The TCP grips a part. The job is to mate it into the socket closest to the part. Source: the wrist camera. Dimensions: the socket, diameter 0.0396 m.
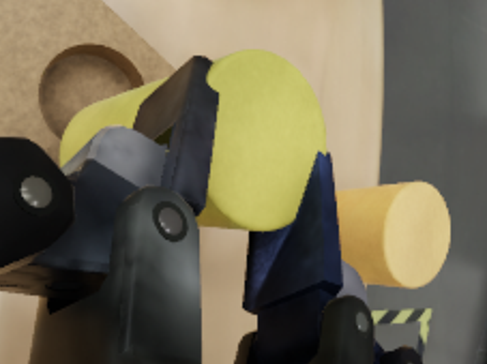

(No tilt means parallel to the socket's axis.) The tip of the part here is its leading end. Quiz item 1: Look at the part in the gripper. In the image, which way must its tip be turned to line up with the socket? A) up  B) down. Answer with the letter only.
B
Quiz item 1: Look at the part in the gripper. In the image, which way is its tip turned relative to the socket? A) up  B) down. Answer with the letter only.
A
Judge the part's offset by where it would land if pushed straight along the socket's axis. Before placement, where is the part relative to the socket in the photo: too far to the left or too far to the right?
It's too far to the right.
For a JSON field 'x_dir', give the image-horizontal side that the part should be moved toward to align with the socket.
left
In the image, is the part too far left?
No
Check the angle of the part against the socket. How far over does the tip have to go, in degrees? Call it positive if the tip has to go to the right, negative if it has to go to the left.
+11.4°
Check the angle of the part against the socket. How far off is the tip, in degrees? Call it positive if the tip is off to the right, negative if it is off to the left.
-11.4°
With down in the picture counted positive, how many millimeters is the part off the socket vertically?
22.3 mm
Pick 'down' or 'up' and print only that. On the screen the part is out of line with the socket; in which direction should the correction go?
up
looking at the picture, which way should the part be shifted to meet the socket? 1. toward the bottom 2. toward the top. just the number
2
